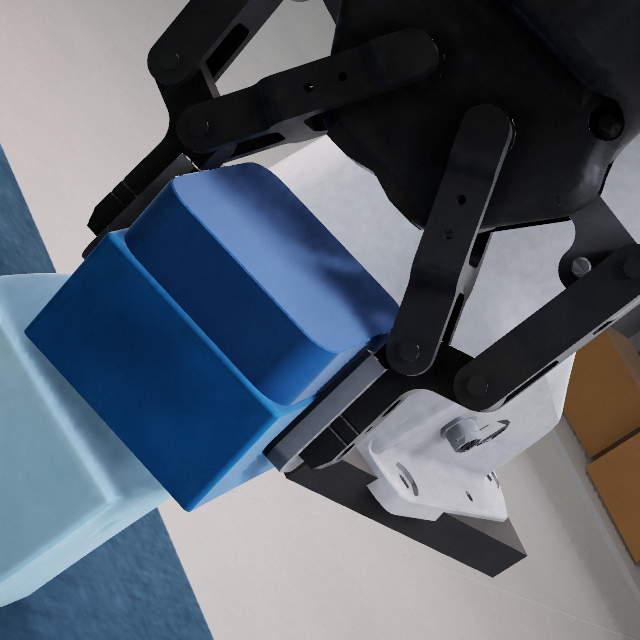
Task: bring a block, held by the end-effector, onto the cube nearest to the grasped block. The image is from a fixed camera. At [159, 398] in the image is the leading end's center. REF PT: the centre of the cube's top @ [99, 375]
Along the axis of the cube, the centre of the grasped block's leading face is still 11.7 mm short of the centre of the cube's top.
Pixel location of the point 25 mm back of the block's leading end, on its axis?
[218, 334]

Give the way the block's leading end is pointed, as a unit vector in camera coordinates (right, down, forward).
[-0.63, 0.68, 0.37]

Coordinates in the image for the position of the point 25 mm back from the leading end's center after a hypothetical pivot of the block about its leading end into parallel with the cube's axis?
[234, 347]

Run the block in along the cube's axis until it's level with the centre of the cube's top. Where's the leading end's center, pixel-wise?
[125, 422]

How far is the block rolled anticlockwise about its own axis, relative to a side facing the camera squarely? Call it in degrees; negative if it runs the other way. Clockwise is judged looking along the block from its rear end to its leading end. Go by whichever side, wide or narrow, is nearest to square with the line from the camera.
-12

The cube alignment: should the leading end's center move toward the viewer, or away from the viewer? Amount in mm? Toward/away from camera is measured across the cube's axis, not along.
away, 4.5 mm

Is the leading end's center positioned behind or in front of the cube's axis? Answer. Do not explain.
in front

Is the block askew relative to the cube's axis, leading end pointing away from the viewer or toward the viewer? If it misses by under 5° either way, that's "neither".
away

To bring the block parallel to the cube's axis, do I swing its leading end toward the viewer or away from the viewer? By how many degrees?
toward, 7°

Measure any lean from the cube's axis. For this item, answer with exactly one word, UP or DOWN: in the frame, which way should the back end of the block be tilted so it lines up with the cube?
DOWN

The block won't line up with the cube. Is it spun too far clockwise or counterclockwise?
It's spun 2° too far counterclockwise.
